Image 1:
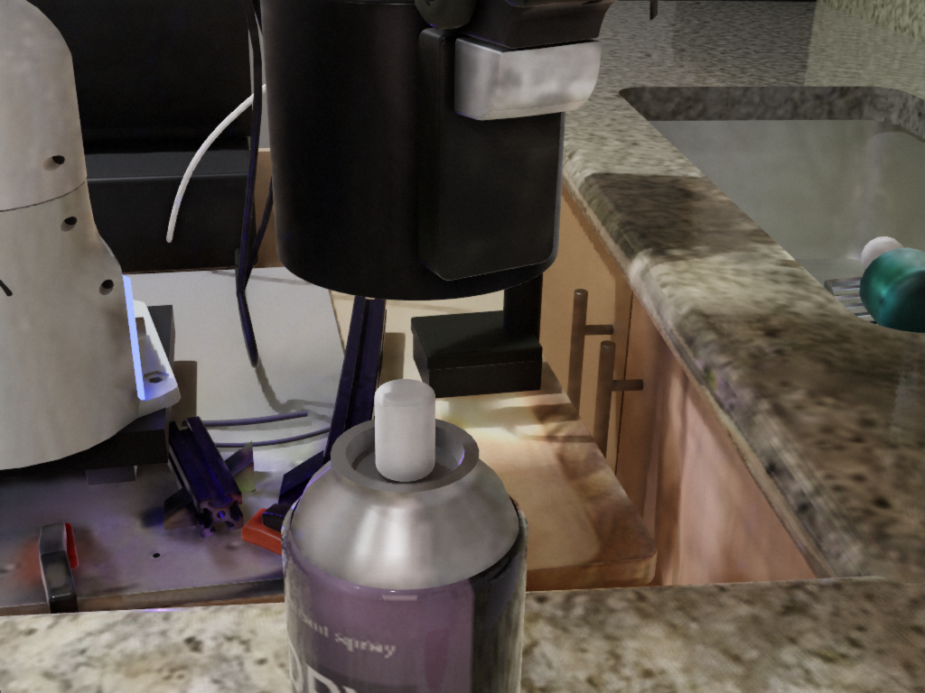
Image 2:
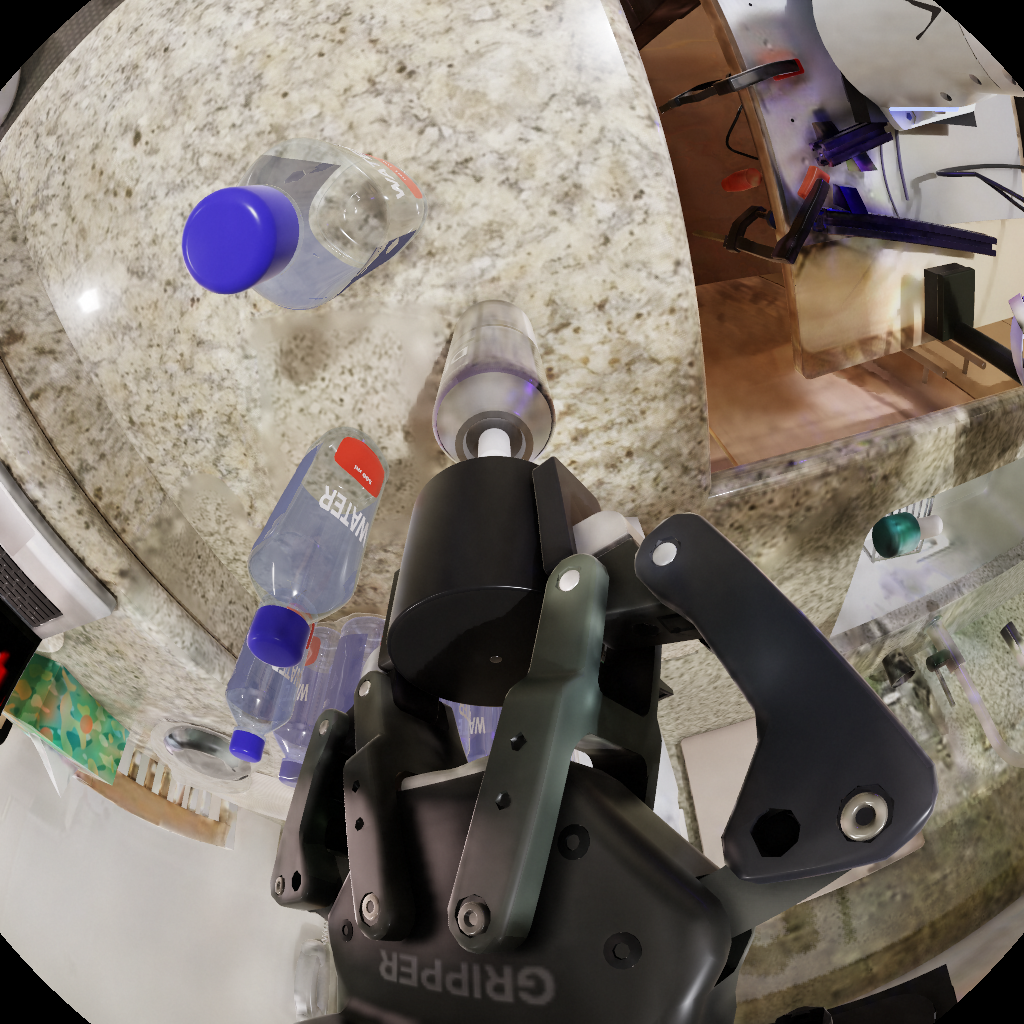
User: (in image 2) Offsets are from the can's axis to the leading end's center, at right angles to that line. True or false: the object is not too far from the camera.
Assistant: False
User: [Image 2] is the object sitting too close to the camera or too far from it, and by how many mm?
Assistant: too far from the camera, 2.6 mm
